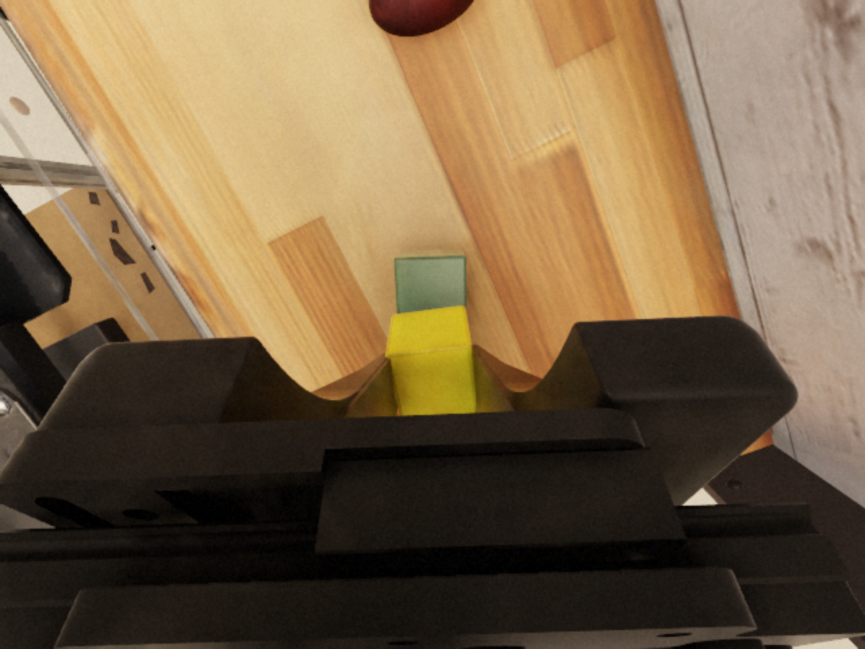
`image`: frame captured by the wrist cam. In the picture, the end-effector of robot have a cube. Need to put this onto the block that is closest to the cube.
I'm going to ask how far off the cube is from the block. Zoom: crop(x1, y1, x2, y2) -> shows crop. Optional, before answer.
crop(310, 210, 540, 440)
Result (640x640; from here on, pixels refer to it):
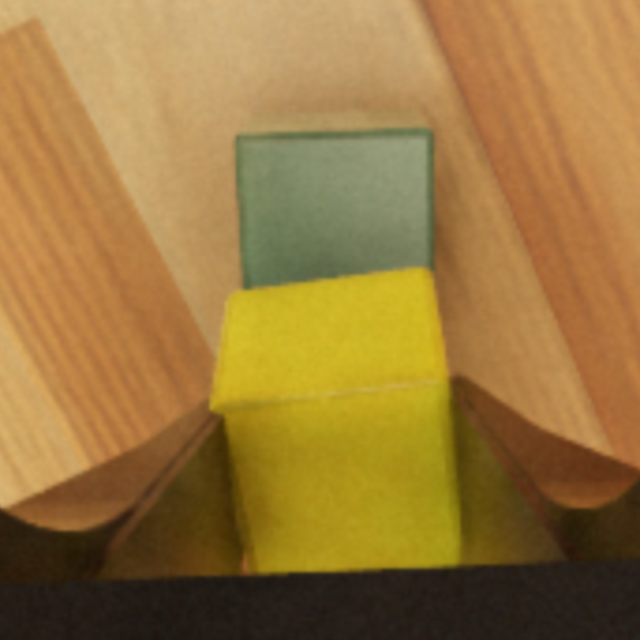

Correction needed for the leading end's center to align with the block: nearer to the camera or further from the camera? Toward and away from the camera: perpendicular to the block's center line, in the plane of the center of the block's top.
nearer

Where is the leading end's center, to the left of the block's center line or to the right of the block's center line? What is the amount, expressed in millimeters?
0.2 mm right

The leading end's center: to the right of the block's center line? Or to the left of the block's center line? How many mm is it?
0.2 mm right

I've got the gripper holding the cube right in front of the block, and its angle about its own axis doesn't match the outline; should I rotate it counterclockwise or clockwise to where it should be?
Rotate it 6° clockwise.

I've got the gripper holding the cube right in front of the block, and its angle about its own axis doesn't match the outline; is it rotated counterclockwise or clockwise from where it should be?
It's rotated 6° counterclockwise from where it should be.

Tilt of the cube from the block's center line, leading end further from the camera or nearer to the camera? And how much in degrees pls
14° nearer

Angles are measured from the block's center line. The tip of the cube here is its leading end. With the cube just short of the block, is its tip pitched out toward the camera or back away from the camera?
Out toward the camera
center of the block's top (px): (340, 328)
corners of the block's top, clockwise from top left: (232, 134), (435, 127), (439, 505), (253, 512)
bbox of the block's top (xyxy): [232, 127, 439, 512]
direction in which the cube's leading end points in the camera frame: [-0.01, -0.49, 0.87]
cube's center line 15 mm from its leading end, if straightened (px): (344, 402)
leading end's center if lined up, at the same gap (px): (341, 357)
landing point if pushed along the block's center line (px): (341, 338)
